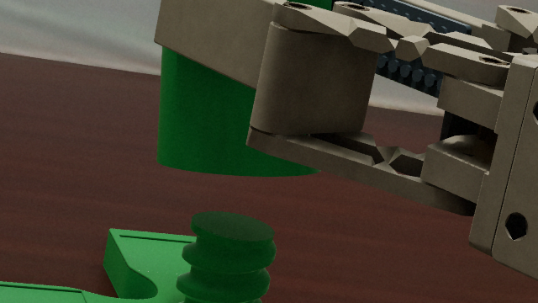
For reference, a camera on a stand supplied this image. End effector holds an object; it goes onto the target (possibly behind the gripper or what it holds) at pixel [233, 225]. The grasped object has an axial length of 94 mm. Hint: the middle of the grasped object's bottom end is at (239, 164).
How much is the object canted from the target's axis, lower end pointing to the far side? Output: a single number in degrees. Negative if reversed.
-8

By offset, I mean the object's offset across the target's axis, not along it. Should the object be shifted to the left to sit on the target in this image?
No

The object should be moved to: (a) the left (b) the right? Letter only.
b

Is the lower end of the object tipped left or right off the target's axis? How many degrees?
8° right
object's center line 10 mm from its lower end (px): (241, 125)
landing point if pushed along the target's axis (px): (227, 221)
